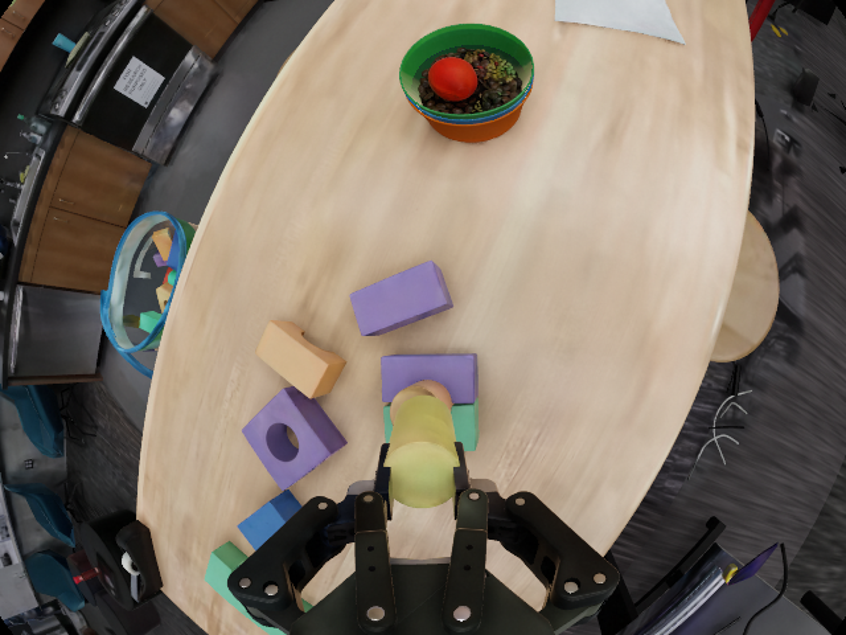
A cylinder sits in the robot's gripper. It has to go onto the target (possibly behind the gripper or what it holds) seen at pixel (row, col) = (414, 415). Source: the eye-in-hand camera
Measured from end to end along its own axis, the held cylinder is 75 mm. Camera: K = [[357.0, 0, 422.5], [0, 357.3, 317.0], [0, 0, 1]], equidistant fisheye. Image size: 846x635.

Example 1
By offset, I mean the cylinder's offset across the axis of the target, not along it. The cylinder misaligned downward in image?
Yes

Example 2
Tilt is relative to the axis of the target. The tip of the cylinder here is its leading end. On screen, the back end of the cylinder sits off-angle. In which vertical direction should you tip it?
Up

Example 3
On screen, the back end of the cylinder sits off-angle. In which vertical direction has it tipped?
Down

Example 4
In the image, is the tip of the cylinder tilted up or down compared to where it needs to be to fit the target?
up

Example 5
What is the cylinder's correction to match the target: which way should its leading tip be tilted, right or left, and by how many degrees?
Right, 12 degrees

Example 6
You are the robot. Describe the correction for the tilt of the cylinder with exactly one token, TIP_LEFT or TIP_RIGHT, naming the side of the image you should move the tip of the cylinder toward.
TIP_RIGHT

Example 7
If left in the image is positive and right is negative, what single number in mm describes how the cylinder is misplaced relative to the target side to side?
-7 mm

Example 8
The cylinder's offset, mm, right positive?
7 mm

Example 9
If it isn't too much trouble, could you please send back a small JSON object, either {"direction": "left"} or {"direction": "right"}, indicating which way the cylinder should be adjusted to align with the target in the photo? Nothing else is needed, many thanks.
{"direction": "left"}
